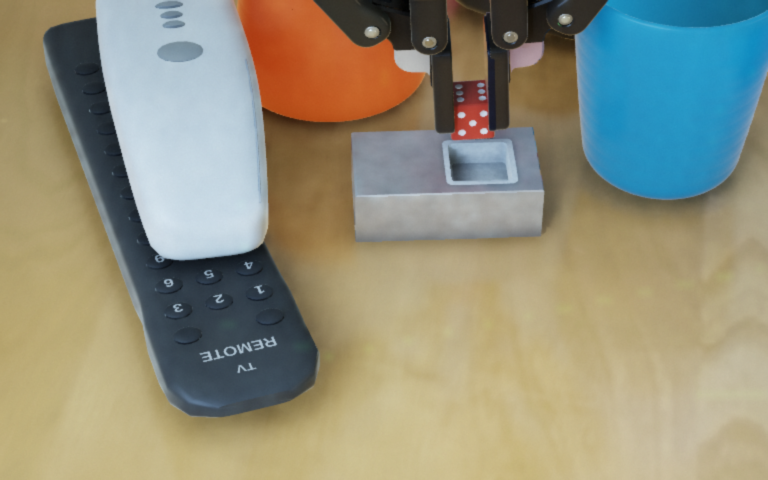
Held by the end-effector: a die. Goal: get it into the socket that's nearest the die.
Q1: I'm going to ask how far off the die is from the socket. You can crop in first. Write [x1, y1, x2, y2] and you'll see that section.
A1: [400, 80, 550, 230]
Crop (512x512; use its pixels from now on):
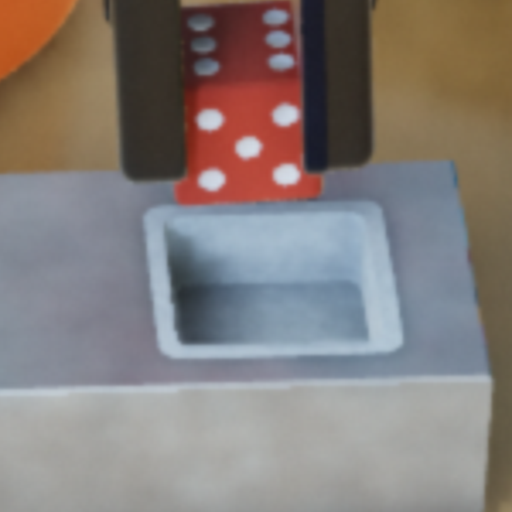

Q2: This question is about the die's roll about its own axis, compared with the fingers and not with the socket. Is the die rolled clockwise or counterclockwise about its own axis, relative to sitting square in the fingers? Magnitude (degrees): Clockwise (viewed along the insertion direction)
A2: 2° counterclockwise

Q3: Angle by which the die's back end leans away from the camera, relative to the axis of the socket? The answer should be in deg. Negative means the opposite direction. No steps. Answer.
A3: 0

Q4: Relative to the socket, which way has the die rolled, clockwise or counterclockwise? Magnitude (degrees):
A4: 0°

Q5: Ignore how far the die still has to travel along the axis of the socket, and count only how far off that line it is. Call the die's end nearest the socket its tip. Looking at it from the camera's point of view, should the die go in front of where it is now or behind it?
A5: front

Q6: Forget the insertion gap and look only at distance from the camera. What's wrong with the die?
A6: Too far from the camera.
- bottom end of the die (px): (243, 162)
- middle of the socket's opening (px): (272, 278)
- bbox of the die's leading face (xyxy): [164, 112, 324, 212]
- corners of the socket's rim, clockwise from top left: (161, 217), (364, 211), (385, 340), (177, 347)
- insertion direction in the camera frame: [0.00, 0.75, 0.66]
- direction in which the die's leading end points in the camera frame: [0.05, 0.76, 0.65]
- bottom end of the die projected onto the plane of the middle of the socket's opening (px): (240, 238)
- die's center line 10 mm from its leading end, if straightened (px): (246, 84)
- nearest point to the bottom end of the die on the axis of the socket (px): (275, 201)
